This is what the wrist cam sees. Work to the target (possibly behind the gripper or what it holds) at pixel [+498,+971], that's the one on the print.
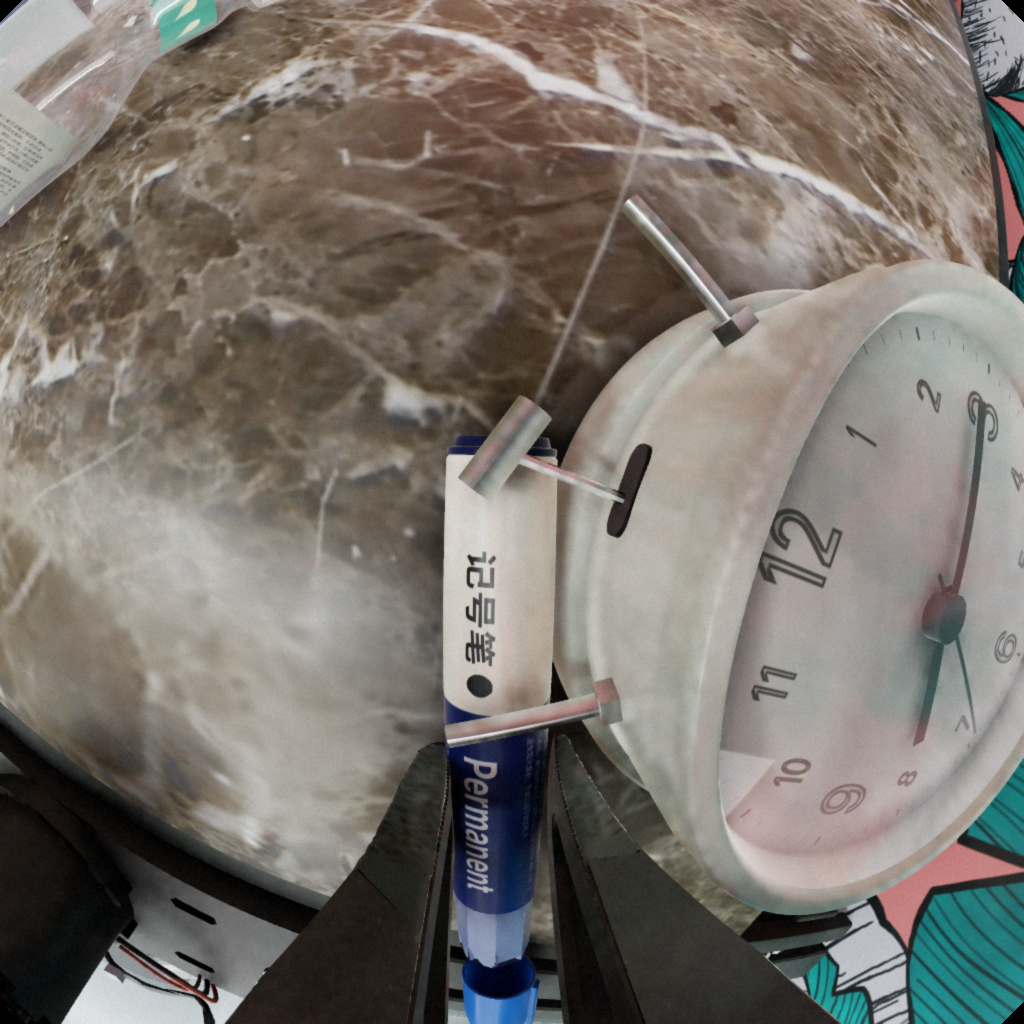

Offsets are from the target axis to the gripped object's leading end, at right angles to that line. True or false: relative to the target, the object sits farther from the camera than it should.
True
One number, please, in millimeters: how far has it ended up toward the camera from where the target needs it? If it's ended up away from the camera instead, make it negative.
-2 mm
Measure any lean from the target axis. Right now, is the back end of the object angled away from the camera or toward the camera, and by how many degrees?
Toward the camera, 3 degrees
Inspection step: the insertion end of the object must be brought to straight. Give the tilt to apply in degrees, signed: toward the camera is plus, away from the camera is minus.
3°
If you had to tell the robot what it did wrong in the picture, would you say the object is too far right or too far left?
I'd say it's too far left.
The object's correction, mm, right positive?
2 mm
